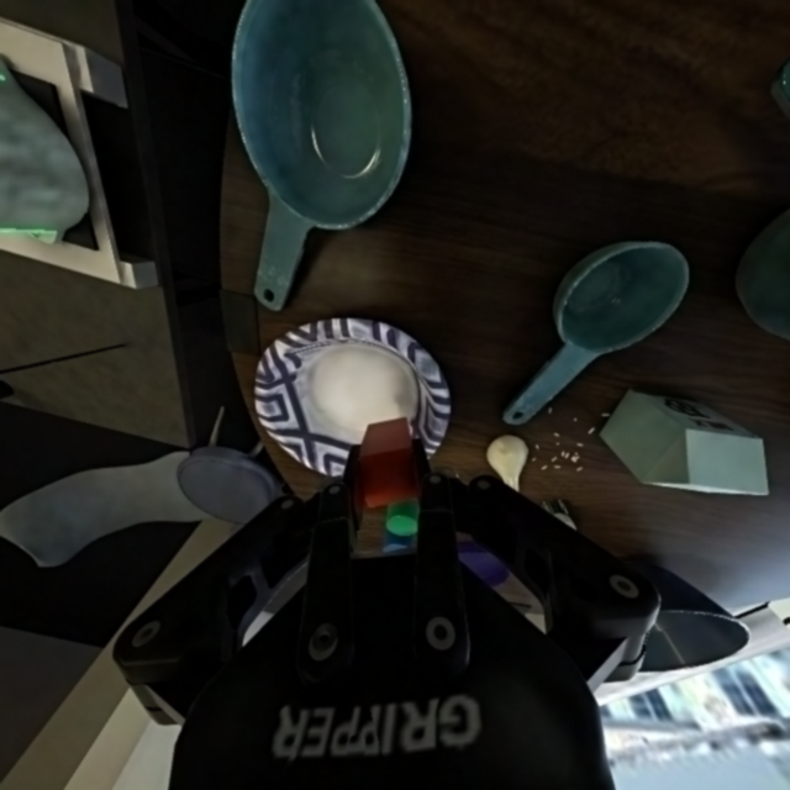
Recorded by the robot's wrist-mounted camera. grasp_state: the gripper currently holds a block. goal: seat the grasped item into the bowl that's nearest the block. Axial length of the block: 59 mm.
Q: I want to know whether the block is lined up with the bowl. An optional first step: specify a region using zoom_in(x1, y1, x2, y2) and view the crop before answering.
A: zoom_in(110, 200, 590, 680)
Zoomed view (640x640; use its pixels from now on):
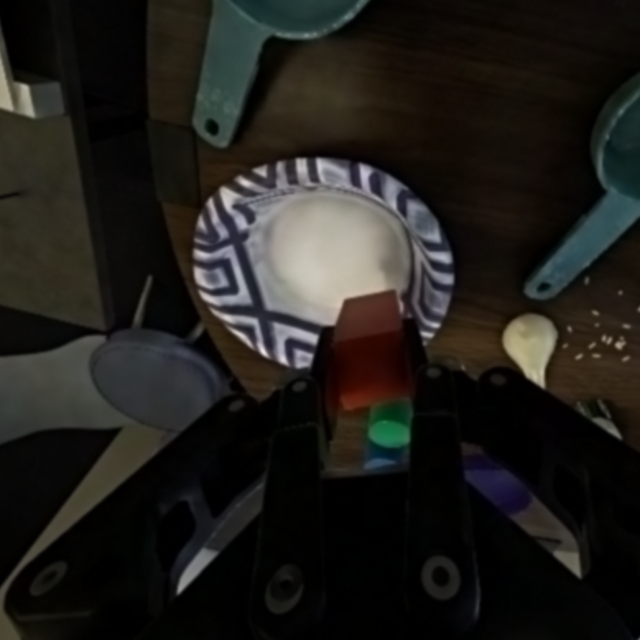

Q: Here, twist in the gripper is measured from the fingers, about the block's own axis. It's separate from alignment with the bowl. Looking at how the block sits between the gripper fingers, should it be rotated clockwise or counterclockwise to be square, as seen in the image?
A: Clockwise

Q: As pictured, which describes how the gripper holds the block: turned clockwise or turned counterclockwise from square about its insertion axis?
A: It's held turned counterclockwise from square.

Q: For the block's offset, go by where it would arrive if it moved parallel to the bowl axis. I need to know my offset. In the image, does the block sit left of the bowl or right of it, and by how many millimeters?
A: Right of it, 34.0 mm

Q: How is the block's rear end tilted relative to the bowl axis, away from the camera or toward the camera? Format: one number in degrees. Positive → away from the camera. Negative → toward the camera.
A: -20.0

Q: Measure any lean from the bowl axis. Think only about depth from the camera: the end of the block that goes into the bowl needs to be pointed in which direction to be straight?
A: Toward the camera

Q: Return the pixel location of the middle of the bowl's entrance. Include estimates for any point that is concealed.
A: (321, 287)

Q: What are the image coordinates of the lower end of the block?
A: (375, 318)

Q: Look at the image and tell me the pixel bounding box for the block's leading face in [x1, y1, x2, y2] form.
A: [343, 288, 406, 347]

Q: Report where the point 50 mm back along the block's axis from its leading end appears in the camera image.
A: (372, 360)

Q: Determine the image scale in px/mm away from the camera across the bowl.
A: 1.4

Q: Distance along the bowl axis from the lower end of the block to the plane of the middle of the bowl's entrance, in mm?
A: 12.8 mm

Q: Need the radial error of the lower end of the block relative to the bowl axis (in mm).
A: 34.1 mm

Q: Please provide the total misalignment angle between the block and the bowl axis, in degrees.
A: 20.0°
